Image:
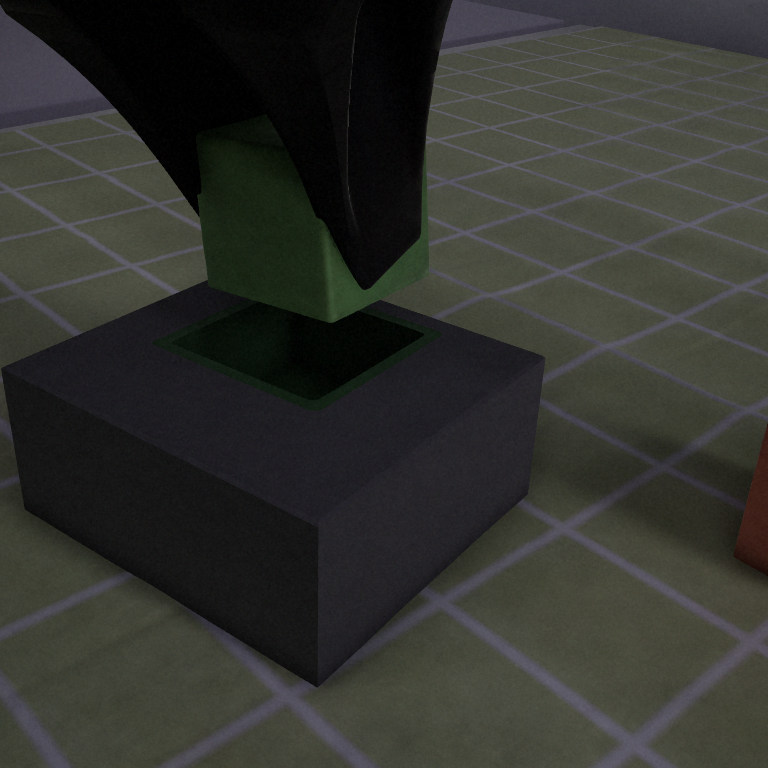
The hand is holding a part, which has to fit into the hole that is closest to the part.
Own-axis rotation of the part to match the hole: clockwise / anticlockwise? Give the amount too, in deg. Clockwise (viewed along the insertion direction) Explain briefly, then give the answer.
Across its lower end, its midline runs from x=261, y=263 to x=383, y=298
Matched to the hole, that would run from x=260, y=264 to x=384, y=297
So it's rolled about 1° clockwise
Answer: Anticlockwise, 1°

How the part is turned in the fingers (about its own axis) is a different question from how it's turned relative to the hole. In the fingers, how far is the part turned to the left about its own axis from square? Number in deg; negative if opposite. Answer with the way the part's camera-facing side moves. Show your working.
Across its lower end, its midline runs from x=261, y=263 to x=383, y=298
Square in the fingers, that would run from x=261, y=264 to x=384, y=297
So it's rolled about 1° to the left
Answer: 1

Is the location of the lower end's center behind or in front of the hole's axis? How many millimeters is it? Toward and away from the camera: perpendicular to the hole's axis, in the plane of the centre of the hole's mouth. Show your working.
Lower end at x=320, y=280, hole at x=300, y=338
Gap along the axis ≈ 12.0 mm
Pushed straight in, it lands at x=319, y=328
Its miss has a component of 9.4 px away from the viewer
Scale that way ≈ 2.01 px/mm
Offset = 9.4 / 2.01 = 4.7 mm
Answer: Behind, 4.7 mm

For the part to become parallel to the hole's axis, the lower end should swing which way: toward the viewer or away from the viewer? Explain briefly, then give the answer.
If it were straight, the part would be seen about 66° from end-on
It's seen about 69° from end-on
Its tail end leans 69 - 66 = 3° away from the viewer, so its lower end points toward the viewer
Answer: Away

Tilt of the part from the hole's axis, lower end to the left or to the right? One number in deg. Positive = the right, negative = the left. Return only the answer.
3

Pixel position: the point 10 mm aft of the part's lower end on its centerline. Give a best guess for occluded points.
x=318, y=236

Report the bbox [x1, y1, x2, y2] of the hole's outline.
[170, 286, 426, 403]

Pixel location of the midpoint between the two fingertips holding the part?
x=329, y=241

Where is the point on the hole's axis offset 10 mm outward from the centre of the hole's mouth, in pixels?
x=300, y=297

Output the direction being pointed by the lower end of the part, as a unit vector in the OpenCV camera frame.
[0.01, 0.89, 0.45]

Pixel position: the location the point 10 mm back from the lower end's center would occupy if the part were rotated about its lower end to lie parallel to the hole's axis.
x=320, y=237

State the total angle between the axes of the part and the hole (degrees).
4°
